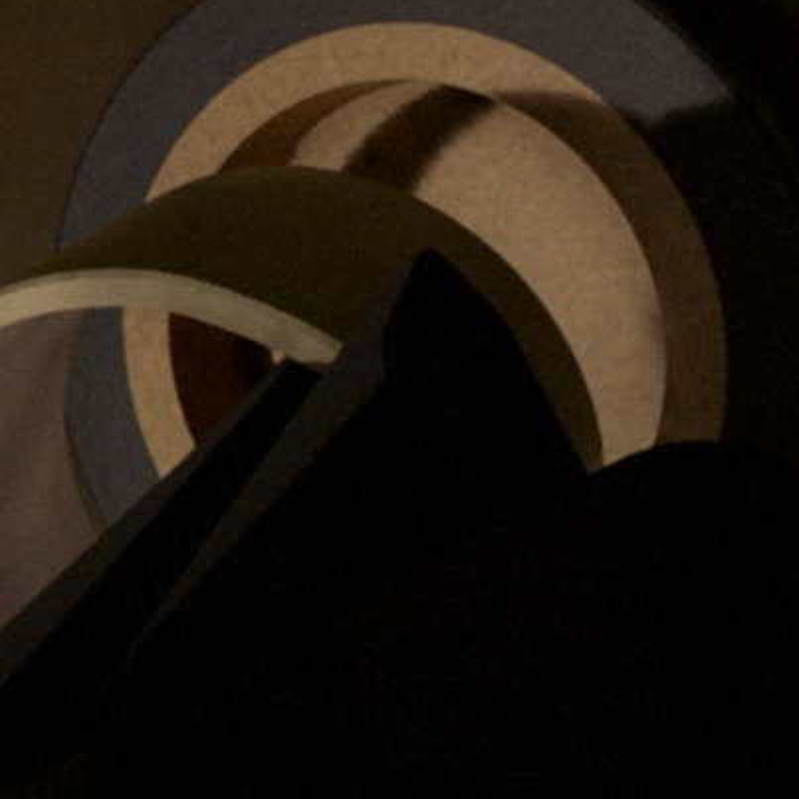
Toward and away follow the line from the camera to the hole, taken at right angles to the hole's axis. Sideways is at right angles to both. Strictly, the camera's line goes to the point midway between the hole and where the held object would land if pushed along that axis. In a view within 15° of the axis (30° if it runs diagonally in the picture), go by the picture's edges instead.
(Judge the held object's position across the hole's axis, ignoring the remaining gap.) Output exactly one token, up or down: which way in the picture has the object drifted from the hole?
down
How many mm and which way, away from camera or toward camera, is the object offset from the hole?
5.6 mm away from the camera.
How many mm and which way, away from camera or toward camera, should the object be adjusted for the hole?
5.6 mm toward the camera.
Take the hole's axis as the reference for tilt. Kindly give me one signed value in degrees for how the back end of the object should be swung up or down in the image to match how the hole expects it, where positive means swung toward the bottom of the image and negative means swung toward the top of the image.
-11°
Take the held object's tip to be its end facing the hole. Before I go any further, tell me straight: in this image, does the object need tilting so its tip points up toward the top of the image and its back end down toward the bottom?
No
